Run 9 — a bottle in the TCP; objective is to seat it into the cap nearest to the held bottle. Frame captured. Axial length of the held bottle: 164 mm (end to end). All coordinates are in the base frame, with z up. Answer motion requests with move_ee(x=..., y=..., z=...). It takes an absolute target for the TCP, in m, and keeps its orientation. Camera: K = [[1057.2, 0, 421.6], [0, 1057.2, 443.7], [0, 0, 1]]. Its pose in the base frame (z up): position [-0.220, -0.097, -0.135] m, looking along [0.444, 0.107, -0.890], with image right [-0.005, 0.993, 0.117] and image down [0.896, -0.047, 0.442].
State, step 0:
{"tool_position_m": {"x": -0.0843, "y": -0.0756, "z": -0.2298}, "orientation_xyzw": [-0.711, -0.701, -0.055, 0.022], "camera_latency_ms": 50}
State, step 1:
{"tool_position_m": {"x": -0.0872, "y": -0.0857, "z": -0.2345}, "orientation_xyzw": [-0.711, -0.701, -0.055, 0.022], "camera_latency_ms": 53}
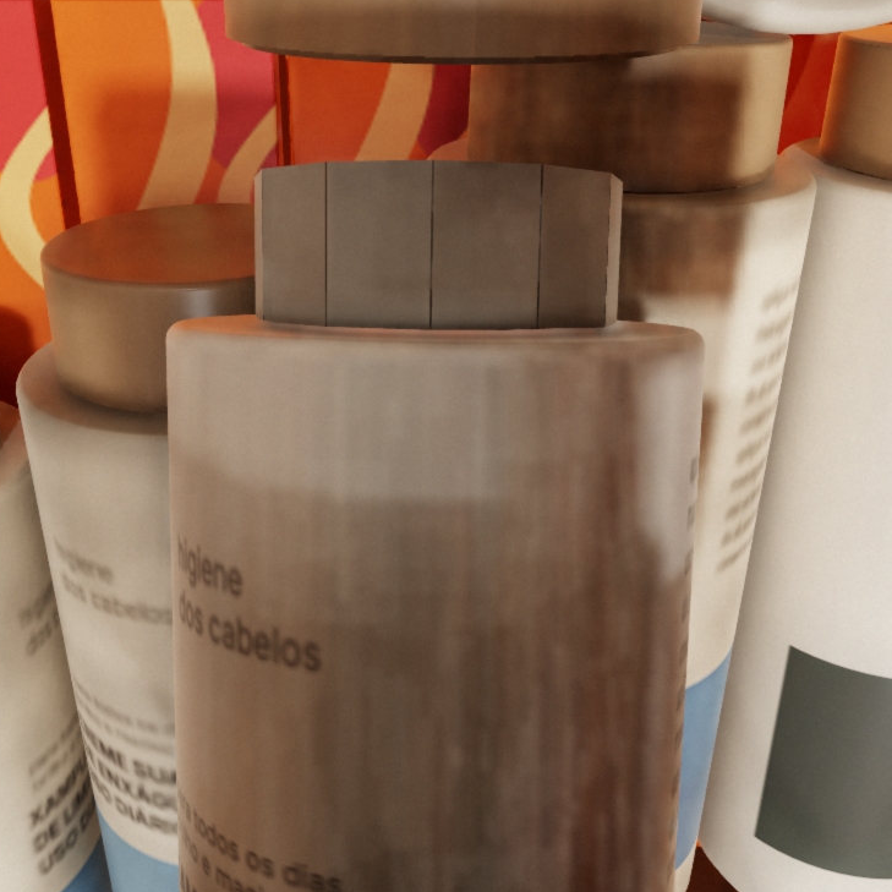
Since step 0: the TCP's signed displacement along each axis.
{"x": -0.0029, "y": -0.0101, "z": -0.0047}
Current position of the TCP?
{"x": -0.0872, "y": -0.0857, "z": -0.2345}
